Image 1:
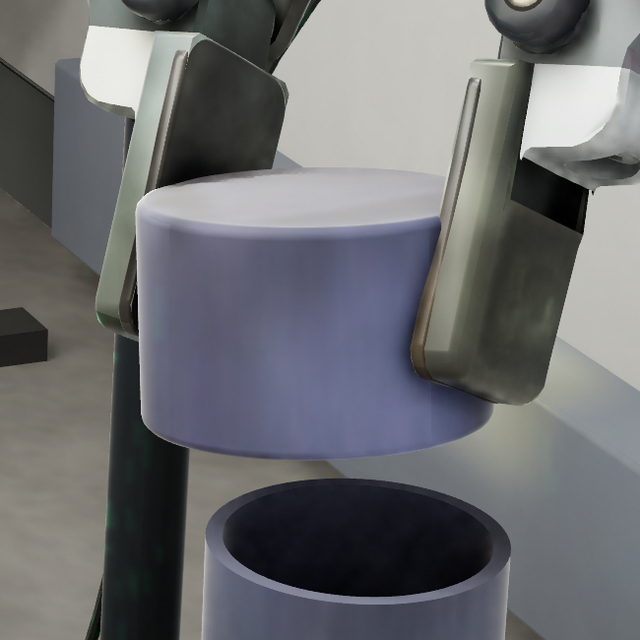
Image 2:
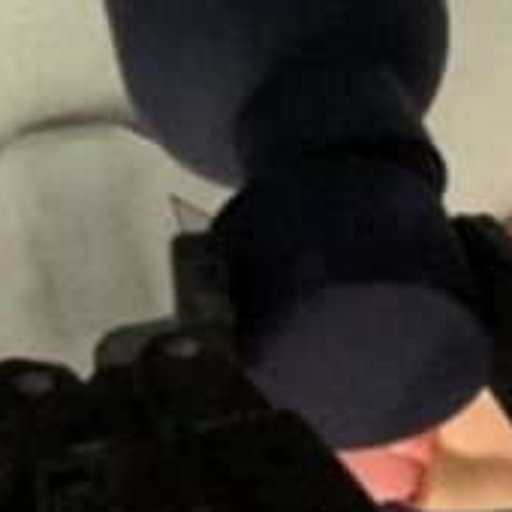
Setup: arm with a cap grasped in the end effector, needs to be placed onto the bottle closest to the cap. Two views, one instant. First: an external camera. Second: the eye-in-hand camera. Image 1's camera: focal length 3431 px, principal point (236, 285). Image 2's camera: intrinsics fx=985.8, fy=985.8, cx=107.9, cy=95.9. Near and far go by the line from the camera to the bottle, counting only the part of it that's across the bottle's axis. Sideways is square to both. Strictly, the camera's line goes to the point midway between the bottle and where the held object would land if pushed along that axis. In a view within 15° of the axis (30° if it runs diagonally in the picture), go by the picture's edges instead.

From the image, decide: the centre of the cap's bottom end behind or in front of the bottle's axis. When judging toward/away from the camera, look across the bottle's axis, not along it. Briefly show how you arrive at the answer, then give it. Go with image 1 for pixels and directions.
Image 1: leading end at (317, 418), bottle at (358, 538)
Image 2: leading end at (323, 244), bottle at (351, 202)
Let g be the gap along the axis, d the offset away from image 1's camera, and s the offset to the right in image 1
s ≈ -5.6 mm
In image 1 it looks 14.1 mm out along the axis: 0.91 g + 0.41 d = 14.1
In image 2 it looks 4.9 mm out along the axis: 0.8 g - 0.59 d - 0.12 s = 4.9
Solving: g = 11.6 mm, d = 8.6 mm
Final answer: Behind
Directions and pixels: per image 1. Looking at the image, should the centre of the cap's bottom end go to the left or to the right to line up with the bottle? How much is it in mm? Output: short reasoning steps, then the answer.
Leading end at (317, 418), bottle at (358, 538)
Gap along the axis ≈ 11.7 mm
Pushed straight on, it lands at (313, 507)
Its miss has a component of 46.4 px to the left
Scale that way ≈ 8.31 px/mm
Offset = 46.4 / 8.31 = 5.6 mm
Final answer: 5.6 mm right
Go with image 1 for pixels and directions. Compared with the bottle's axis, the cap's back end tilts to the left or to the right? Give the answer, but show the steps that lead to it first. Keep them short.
Leading end at (317, 418)
20 mm back along its center line: (314, 255)
If it were straight, that would be at (325, 262)
The difference has a component of 11.0 px to the left
At about 8.41 px/mm, that's 11.0 / 8.41 = 1.3 mm
Its back end leans asin(1.3 / 20) = 4° that way, so its leading end points to the right
Final answer: Left
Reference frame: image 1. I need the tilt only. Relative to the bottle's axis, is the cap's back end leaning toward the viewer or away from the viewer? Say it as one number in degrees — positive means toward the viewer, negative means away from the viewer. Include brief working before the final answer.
Leading end at (317, 418)
20 mm back along its center line: (314, 255)
If it were straight, that would be at (325, 262)
The difference has a component of 7.9 px away from the viewer
At about 2.8 px/mm, that's 7.9 / 2.8 = 2.8 mm
Its back end leans asin(2.8 / 20) = 8° that way, so its leading end points toward the viewer
Final answer: -8
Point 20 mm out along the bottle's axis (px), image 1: (366, 382)
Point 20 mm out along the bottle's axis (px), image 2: (390, 289)
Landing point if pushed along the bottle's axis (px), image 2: (304, 195)
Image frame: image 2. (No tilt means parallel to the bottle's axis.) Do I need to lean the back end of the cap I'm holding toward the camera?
No.
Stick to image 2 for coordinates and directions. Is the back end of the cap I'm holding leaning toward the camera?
Yes.
